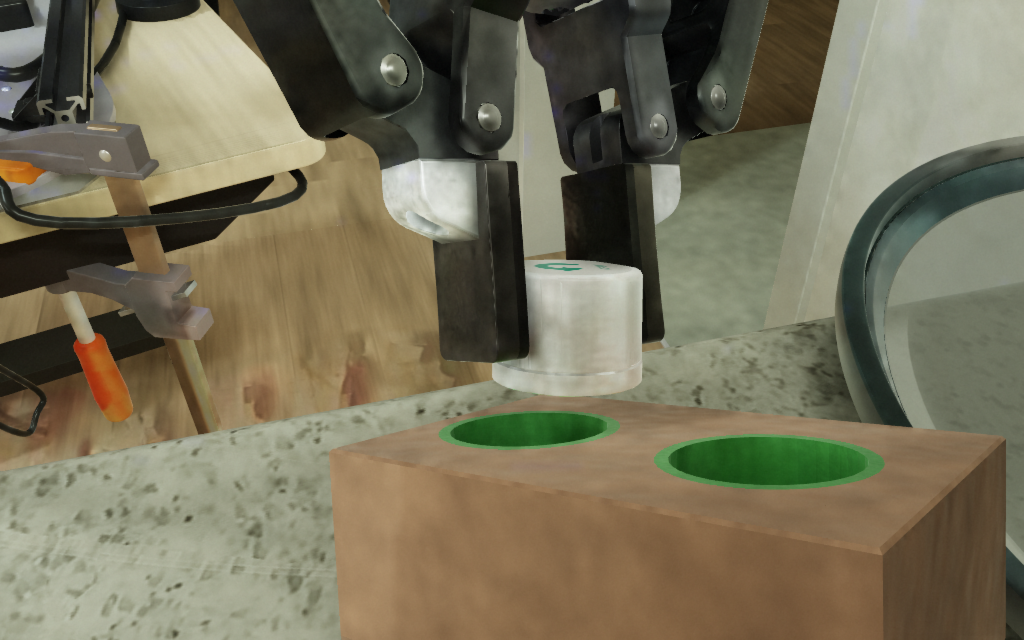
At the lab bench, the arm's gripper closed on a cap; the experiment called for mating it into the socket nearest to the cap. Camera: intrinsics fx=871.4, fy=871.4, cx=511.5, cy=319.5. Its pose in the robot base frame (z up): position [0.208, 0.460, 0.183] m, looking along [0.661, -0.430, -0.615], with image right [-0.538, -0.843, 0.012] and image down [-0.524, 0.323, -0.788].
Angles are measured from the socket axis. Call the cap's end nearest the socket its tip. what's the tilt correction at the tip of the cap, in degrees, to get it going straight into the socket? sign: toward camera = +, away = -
+5°

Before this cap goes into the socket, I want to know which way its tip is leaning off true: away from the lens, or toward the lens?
Away from the lens

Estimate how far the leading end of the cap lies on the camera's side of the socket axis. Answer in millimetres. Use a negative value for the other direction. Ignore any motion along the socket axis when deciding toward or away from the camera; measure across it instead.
-3.4

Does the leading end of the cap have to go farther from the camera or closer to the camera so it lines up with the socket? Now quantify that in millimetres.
Closer, 3.4 mm

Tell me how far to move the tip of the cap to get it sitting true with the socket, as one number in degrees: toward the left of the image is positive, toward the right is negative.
-4°

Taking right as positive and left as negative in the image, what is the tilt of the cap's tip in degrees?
-4°

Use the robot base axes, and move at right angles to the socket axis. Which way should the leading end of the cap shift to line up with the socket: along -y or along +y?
+y

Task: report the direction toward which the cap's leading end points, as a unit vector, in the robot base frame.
[-0.39, 0.25, -0.89]

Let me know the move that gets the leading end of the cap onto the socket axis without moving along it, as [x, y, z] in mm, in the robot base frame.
[2.0, 8.5, 1.3]

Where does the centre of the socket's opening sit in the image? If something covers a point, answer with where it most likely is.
(529, 428)

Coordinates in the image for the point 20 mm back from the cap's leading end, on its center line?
(569, 281)

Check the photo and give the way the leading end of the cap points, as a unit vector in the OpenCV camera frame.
[-0.02, 0.98, 0.18]

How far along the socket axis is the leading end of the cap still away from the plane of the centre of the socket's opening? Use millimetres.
9.6 mm

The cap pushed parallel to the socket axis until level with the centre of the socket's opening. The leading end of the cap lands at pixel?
(568, 423)
